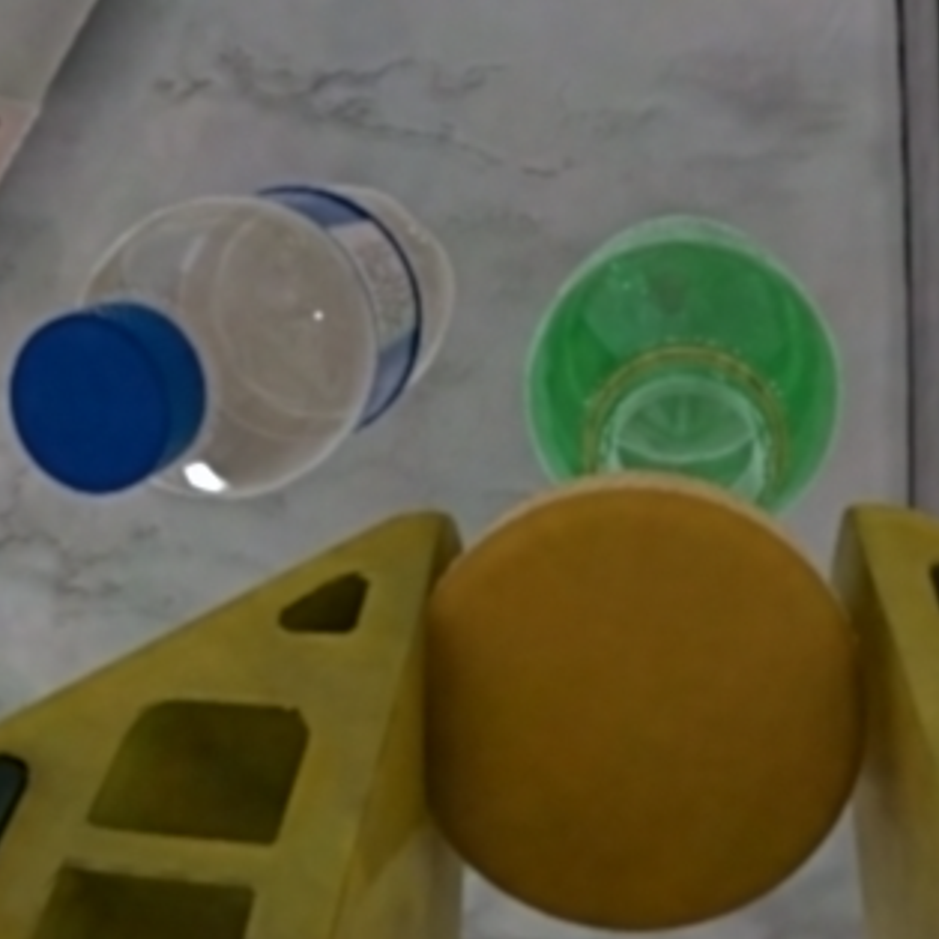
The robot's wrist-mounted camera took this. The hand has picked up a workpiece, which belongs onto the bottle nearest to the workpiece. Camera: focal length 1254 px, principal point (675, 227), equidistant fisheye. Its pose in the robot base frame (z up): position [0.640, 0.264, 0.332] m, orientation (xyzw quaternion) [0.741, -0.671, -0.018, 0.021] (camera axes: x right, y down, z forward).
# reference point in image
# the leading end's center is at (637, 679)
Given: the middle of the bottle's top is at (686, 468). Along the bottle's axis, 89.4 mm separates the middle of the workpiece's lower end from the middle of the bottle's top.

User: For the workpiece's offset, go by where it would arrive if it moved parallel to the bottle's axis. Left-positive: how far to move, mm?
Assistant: -4 mm
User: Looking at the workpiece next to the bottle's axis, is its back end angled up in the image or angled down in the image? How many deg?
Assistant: 11 deg up
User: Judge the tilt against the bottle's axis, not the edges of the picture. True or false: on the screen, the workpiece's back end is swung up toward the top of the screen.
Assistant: True
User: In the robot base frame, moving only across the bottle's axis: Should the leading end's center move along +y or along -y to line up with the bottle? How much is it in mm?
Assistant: 5 mm -y
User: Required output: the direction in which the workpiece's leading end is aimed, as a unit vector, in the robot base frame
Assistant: [-0.19, -0.01, -0.98]
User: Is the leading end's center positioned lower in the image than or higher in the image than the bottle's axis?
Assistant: higher
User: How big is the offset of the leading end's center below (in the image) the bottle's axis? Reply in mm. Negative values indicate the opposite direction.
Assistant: -7
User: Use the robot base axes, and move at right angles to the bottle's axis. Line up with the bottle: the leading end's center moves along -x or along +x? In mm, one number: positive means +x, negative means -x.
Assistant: -7
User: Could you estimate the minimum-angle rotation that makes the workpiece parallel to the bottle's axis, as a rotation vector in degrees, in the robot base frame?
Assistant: [1, -11, 0]
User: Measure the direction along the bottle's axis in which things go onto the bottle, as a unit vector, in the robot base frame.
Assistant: [0.00, 0.00, -1.00]
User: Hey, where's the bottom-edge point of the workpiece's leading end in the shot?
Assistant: (638, 874)
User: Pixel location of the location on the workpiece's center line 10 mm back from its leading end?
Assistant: (633, 714)
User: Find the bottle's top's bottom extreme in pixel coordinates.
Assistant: (686, 553)
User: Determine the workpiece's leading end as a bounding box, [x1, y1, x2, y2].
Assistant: [426, 471, 848, 874]
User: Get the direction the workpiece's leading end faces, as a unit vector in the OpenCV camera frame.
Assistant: [-0.01, 0.14, 0.99]
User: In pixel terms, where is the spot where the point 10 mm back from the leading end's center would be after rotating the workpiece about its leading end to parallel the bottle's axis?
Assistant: (632, 742)
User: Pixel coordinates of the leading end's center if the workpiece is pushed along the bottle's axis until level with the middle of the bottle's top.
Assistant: (655, 420)
